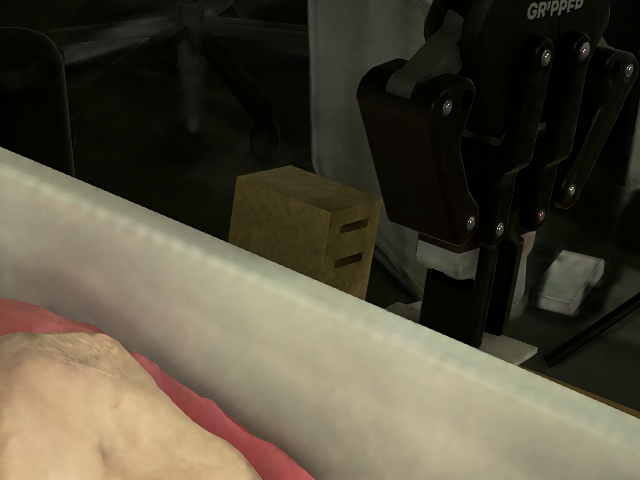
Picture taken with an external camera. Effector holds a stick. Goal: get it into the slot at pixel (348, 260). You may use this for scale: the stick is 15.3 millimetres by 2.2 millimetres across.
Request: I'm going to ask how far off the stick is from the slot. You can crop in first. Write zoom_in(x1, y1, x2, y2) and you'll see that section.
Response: zoom_in(280, 190, 540, 450)
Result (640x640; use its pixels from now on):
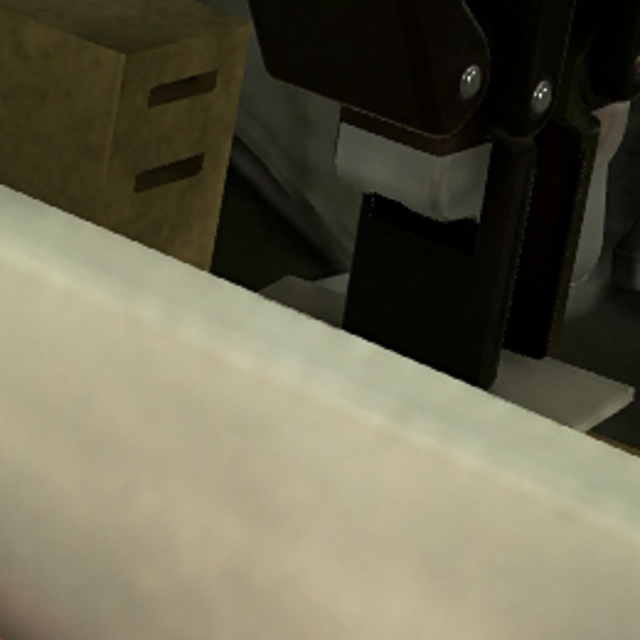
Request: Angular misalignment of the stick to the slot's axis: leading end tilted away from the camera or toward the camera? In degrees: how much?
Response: away, 1°
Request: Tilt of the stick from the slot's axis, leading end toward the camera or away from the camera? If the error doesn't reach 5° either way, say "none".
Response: none
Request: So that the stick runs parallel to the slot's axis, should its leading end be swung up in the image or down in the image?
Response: up
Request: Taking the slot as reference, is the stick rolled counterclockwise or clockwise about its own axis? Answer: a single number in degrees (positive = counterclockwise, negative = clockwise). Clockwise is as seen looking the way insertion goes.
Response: 7
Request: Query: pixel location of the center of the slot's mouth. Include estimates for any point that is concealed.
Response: [169, 173]
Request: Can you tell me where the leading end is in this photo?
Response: [264, 291]
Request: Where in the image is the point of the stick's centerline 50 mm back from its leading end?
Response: [567, 401]
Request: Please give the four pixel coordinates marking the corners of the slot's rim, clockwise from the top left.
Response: [136, 172], [204, 152], [201, 174], [132, 194]
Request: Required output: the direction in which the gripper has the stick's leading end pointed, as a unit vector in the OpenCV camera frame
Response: [-0.79, -0.27, 0.56]
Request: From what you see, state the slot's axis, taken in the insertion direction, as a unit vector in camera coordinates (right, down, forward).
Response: [-0.78, -0.31, 0.55]
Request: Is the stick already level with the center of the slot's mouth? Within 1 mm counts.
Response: no
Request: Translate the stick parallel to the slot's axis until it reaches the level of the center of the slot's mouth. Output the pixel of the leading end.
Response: [146, 242]
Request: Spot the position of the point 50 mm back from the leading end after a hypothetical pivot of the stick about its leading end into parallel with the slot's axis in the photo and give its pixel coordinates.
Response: [564, 416]
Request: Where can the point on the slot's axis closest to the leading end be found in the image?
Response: [287, 220]
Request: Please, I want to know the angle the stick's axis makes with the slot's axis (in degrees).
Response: 3°
